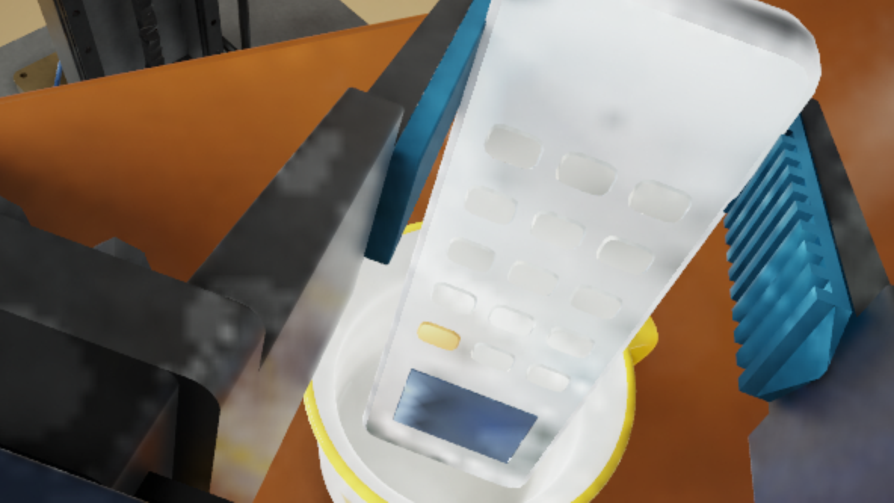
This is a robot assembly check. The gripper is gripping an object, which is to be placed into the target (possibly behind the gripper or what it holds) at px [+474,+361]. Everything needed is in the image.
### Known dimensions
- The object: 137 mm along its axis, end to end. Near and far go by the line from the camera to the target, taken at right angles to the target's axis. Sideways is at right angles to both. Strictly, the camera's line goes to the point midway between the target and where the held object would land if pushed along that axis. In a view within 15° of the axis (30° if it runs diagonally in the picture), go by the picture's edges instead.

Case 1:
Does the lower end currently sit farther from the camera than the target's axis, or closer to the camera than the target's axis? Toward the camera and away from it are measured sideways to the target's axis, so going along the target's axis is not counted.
Closer
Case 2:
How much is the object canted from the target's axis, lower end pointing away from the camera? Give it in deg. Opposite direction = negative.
-10.1
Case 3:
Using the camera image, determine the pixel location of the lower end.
(444, 444)
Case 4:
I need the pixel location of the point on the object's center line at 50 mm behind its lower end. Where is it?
(496, 341)
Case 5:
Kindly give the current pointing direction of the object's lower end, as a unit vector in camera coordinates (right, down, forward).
[-0.22, 0.64, 0.73]
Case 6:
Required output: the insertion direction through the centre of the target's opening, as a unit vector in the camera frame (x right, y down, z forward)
[-0.17, 0.51, 0.84]
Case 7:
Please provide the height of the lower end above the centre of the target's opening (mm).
17.2 mm
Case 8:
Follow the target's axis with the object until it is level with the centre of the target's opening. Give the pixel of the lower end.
(434, 462)
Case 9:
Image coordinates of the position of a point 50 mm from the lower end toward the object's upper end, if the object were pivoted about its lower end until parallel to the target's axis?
(483, 376)
